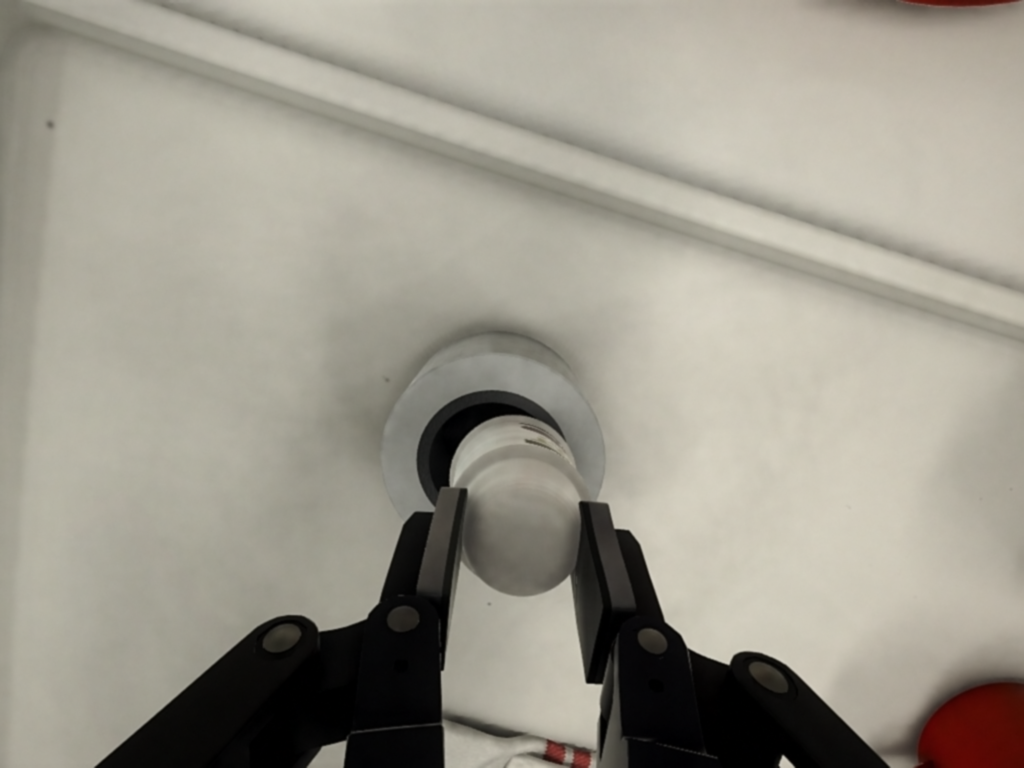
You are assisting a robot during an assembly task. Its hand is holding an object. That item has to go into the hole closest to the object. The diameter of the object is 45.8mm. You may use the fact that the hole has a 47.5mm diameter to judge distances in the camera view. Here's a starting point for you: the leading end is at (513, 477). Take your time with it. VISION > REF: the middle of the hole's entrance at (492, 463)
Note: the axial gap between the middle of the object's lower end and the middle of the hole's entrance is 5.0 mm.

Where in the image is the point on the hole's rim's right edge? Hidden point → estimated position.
(556, 466)
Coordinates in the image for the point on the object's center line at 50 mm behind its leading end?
(520, 518)
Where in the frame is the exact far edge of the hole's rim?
(490, 521)
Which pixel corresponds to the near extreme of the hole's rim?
(495, 402)
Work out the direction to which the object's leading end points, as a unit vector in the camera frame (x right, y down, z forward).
[-0.04, -0.04, 1.00]
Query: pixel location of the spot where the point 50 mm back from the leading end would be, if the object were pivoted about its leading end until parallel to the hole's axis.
(513, 554)
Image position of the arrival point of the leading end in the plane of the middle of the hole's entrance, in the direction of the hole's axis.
(513, 472)
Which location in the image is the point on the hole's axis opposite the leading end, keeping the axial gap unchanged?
(492, 469)
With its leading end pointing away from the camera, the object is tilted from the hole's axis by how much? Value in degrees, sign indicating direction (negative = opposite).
12
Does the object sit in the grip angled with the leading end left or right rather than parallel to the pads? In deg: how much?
0°
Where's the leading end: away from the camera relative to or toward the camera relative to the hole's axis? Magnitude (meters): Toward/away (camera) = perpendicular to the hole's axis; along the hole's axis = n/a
Away, 0.003 m
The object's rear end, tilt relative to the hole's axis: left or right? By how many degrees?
Right, 2°
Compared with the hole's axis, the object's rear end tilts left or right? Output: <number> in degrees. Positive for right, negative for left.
2
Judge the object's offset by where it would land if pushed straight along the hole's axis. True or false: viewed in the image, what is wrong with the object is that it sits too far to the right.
True
